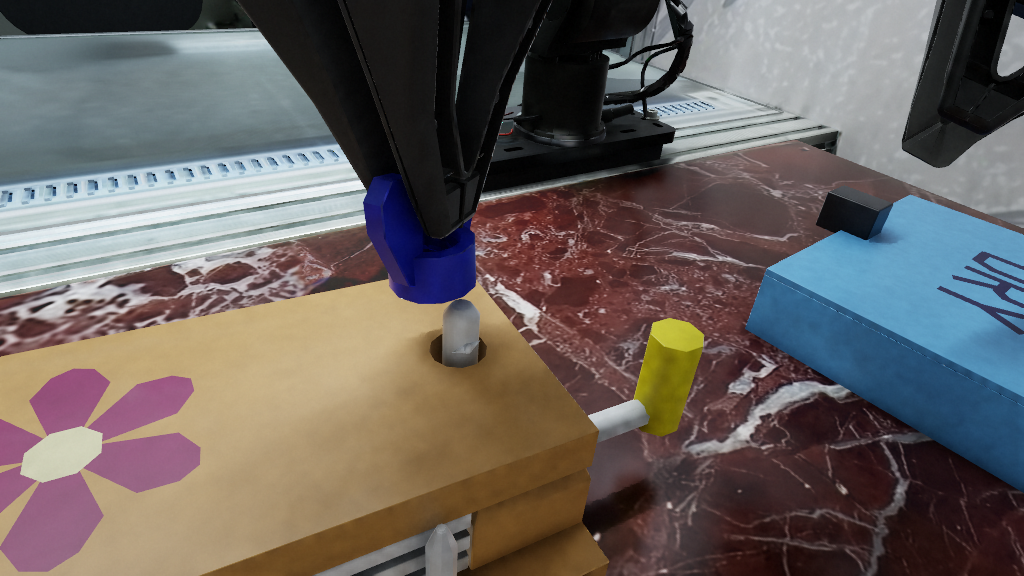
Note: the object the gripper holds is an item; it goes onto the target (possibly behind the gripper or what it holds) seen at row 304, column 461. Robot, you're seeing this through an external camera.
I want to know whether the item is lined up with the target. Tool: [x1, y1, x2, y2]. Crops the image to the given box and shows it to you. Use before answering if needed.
[360, 200, 500, 340]
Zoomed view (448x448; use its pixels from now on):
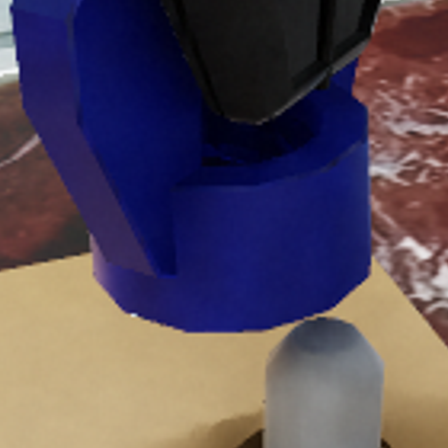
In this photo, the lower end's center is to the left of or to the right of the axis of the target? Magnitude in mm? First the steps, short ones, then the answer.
Lower end at [236, 264], target at [325, 334]
Gap along the axis ≈ 2.1 mm
Pushed straight on, it lands at [236, 286]
Its miss has a component of 90.5 px to the left
Scale that way ≈ 13.02 px/mm
Offset = 90.5 / 13.02 = 7.0 mm
So: 7.0 mm left
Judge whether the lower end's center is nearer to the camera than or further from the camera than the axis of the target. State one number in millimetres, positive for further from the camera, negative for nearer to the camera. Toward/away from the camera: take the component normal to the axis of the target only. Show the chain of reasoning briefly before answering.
Lower end at [236, 264], target at [325, 334]
Gap along the axis ≈ 2.1 mm
Pushed straight on, it lands at [236, 286]
Its miss has a component of 46.2 px further from the camera
Scale that way ≈ 7.34 px/mm
Offset = 46.2 / 7.34 = 6.3 mm
So: 6.3
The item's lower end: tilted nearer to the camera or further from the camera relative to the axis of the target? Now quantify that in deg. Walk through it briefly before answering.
If it were straight, the item would be seen about 57° from end-on
It's seen about 60° from end-on
Its rear end leans 60 - 57 = 3° further from the camera, so its lower end points nearer to the camera
So: 3° nearer
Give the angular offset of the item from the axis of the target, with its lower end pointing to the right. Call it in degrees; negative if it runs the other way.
3
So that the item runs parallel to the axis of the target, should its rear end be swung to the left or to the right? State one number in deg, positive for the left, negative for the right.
-3
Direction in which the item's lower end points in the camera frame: [-0.01, 0.86, 0.52]
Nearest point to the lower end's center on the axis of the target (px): [326, 311]
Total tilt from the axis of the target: 4°
